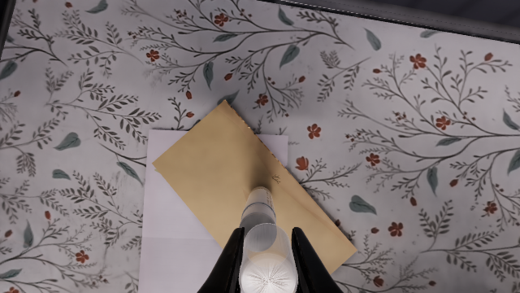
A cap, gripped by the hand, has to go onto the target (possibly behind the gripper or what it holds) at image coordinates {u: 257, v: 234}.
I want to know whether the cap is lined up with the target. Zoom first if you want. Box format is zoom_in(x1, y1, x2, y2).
zoom_in(220, 183, 330, 293)
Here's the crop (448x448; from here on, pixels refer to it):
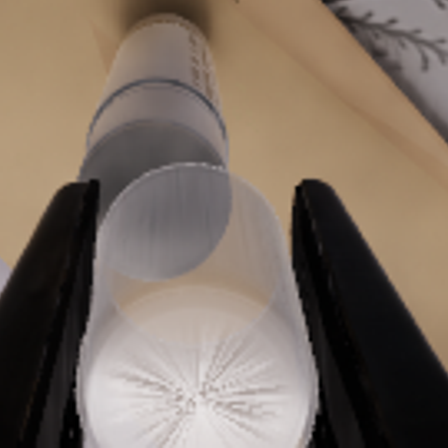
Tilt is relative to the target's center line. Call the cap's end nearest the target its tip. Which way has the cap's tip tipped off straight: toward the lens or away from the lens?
Toward the lens, by 5°.
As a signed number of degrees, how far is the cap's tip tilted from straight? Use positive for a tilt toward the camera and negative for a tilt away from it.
+5°
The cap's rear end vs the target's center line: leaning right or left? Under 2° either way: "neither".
neither
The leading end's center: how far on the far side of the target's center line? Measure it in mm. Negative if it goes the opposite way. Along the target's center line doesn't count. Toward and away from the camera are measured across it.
4
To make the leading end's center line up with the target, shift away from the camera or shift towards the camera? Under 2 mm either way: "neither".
Towards
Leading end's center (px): [191, 255]
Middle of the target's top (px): [152, 209]
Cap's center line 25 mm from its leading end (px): [197, 398]
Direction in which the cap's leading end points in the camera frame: [0.02, -0.04, 1.00]
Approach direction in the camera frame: [0.02, 0.05, 1.00]
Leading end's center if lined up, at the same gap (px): [151, 226]
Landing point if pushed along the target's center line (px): [191, 237]
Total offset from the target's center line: 7 mm
